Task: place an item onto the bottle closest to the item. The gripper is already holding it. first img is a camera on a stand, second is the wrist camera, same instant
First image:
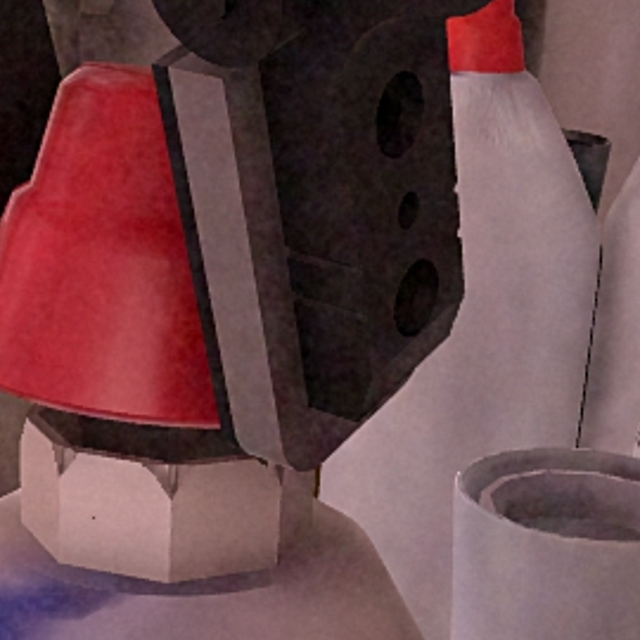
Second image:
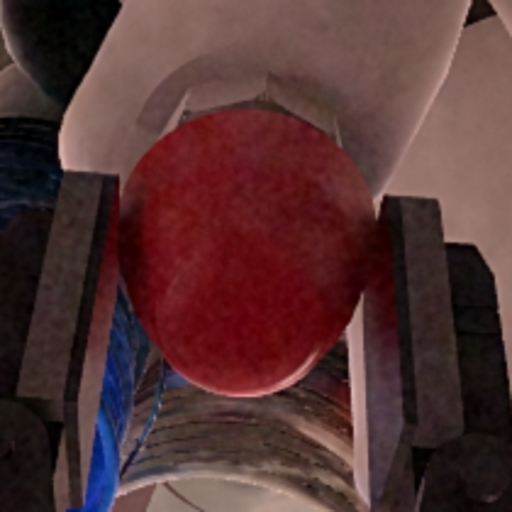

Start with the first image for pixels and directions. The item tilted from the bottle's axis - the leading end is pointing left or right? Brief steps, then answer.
Leading end at [148, 379]
10 mm back along its center line: [159, 275]
If it were straight, that would be at [151, 276]
The difference has a component of 8.1 px right
At about 10.86 px/mm, that's 8.1 / 10.86 = 0.7 mm
Its back end leans asin(0.7 / 10) = 4° that way, so its leading end points left
Answer: left
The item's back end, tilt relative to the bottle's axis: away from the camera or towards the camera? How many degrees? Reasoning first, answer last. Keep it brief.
Leading end at [148, 379]
10 mm back along its center line: [159, 275]
If it were straight, that would be at [151, 276]
The difference has a component of 2.0 px away from the camera
At about 2.64 px/mm, that's 2.0 / 2.64 = 0.8 mm
Its back end leans asin(0.8 / 10) = 5° that way, so its leading end points towards the camera
Answer: away, 5°
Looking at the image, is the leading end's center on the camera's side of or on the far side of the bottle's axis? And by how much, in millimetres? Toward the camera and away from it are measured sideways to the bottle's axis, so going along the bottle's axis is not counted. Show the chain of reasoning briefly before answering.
The first image: leading end at [148, 379], bottle at [170, 415]
The second image: leading end at [246, 235], bottle at [247, 195]
Let g be the gap along the axis, d the offset away from the first image's camera, and s the offset to the right in the first image
s ≈ -2.2 mm
In the first image it looks 3.3 mm out along the axis: 0.95 g + 0.32 d = 3.3
In the second image it looks 5.3 mm out along the axis: 0.41 g - 0.7 d - 0.59 s = 5.3
Solving: g = 4.5 mm, d = -3.1 mm
Answer: camera's side, 3.1 mm
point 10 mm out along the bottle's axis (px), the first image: [173, 316]
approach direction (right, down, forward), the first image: [-0.07, 0.92, 0.38]
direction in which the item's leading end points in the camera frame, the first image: [-0.13, 0.94, 0.30]
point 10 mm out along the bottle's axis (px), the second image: [244, 227]
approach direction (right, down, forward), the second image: [0.05, -0.41, 0.91]
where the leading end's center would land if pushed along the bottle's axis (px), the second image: [247, 220]
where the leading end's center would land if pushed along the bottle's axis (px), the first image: [147, 425]
